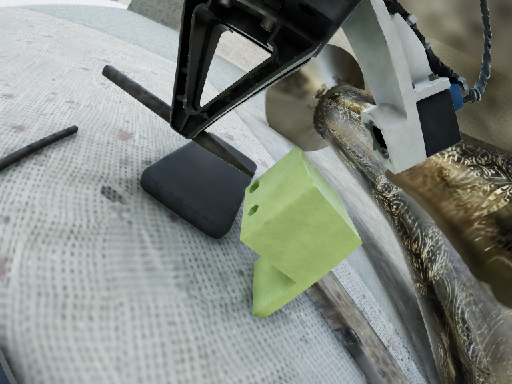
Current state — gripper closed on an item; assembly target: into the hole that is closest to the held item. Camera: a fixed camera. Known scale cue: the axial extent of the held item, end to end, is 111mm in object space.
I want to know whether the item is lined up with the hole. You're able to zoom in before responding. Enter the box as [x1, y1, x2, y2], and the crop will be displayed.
[190, 120, 290, 220]
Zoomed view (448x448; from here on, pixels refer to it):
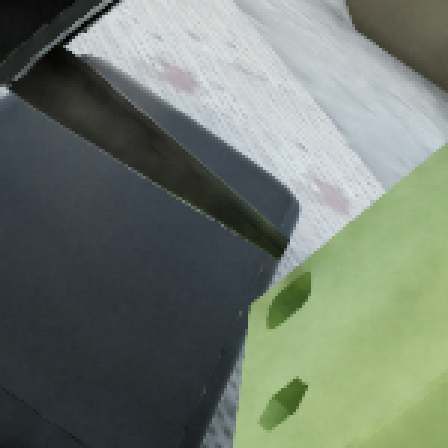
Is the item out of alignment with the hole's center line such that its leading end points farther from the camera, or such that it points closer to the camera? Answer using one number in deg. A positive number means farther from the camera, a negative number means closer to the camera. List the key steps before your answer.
If it were straight, the item would be seen about 73° from end-on
It's seen about 85° from end-on
Its rear end leans 85 - 73 = 12° farther from the camera, so its leading end points closer to the camera
Answer: -12
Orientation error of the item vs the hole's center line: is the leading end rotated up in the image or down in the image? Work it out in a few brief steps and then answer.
Leading end at [283, 249]
30 mm back along its center line: [78, 98]
If it were straight, that would be at [97, 71]
The difference has a component of 33.1 px down in the image
At about 8.81 px/mm, that's 33.1 / 8.81 = 3.8 mm
Its rear end leans asin(3.8 / 30) = 7° that way, so its leading end points up in the image
Answer: up
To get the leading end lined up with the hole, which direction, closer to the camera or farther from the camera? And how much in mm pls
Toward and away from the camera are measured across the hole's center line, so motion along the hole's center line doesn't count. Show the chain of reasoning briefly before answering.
Leading end at [283, 249], hole at [288, 300]
Gap along the axis ≈ 3.4 mm
Pushed straight in, it lands at [303, 268]
Its miss has a component of 10.9 px farther from the camera
Scale that way ≈ 2.78 px/mm
Offset = 10.9 / 2.78 = 3.9 mm
Answer: closer, 3.9 mm
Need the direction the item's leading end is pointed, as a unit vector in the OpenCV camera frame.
[0.80, 0.58, 0.14]
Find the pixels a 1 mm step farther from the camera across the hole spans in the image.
2.9
